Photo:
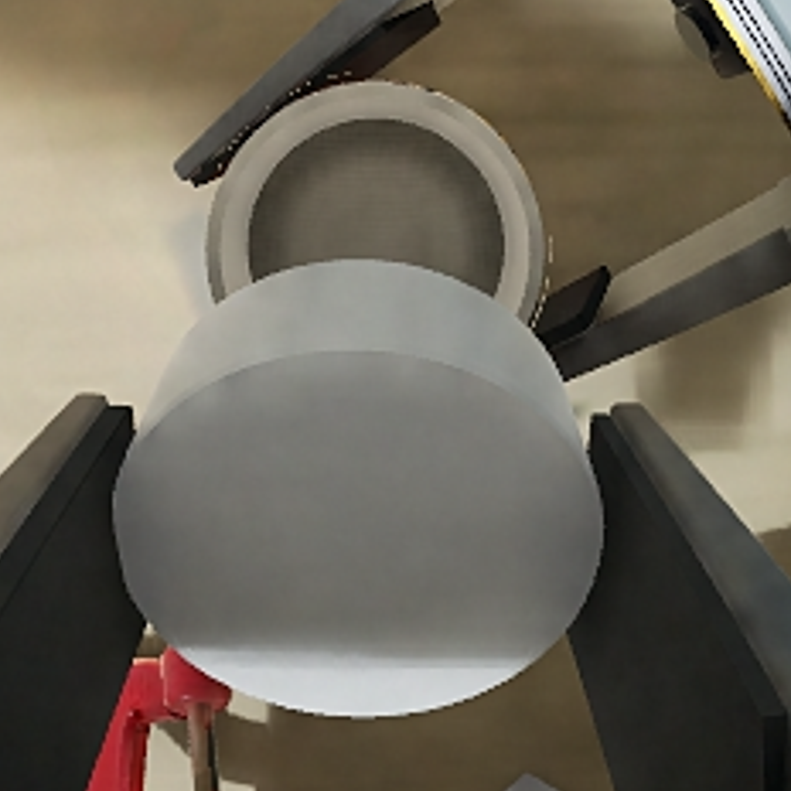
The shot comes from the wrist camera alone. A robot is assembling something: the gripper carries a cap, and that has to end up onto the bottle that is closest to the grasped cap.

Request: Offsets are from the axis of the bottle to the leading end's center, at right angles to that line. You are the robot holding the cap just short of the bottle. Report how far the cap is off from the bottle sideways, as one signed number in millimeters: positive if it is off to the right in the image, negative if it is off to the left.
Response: -2 mm

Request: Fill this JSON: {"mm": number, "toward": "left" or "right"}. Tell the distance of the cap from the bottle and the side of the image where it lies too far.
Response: {"mm": 2, "toward": "left"}

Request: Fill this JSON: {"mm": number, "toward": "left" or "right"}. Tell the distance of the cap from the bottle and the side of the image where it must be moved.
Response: {"mm": 2, "toward": "right"}

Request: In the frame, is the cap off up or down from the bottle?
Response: down

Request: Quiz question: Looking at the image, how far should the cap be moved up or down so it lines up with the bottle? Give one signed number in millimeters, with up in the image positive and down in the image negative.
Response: +25 mm

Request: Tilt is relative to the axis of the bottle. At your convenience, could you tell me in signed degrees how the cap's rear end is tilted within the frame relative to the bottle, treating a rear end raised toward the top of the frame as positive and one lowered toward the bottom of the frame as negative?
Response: -20°

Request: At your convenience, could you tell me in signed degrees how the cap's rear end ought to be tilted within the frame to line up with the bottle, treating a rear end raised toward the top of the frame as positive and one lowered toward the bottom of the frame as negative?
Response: +20°
